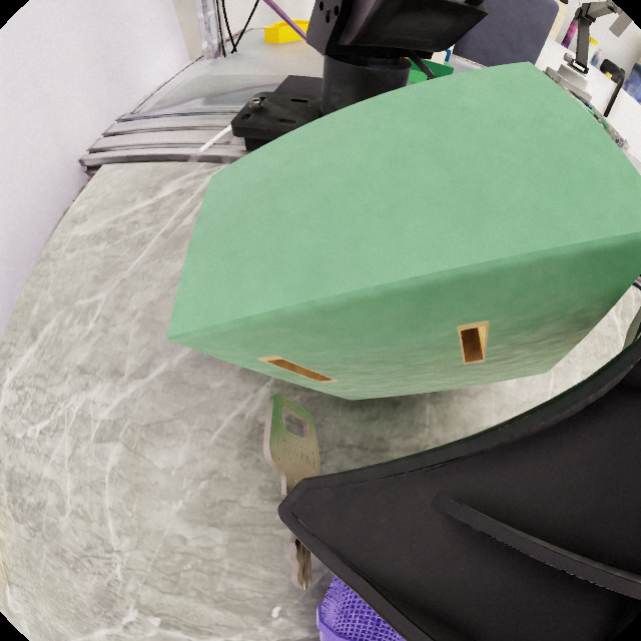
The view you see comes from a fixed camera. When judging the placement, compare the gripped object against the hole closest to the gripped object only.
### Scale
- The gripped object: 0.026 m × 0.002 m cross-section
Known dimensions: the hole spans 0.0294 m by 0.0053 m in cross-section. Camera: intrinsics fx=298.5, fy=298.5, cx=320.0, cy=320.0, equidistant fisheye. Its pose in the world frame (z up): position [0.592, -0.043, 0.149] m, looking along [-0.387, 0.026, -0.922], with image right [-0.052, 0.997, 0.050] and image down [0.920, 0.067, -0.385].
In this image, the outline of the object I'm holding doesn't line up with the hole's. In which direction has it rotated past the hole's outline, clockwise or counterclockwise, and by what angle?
Clockwise, 2°.
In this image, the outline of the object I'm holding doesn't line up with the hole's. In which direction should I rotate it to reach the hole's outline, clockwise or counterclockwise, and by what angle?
Counterclockwise, 2°.
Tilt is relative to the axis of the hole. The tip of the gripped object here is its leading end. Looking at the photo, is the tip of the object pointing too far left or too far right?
It's pointing too far left.
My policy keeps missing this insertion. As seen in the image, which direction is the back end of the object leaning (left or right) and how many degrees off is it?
Right, 3 degrees
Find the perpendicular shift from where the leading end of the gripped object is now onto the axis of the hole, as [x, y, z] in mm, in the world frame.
[-0.1, 2.8, 0.3]
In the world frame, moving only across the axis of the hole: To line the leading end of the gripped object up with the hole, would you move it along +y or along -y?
+y
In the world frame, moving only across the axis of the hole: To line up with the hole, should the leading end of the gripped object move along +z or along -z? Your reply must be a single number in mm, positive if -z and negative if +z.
-0.3
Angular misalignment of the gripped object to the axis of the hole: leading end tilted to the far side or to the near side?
Far side
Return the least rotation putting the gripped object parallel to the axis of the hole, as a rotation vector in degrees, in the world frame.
[-1, 17, -4]
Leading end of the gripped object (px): [293, 404]
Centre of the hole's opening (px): [303, 371]
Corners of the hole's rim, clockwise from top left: [265, 361], [281, 358], [333, 379], [319, 381]
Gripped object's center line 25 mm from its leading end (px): [296, 491]
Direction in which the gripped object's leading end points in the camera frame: [-0.07, -0.77, 0.63]
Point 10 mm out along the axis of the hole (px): [302, 405]
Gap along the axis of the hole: 9.5 mm
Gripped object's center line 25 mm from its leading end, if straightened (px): [291, 490]
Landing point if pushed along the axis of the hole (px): [294, 371]
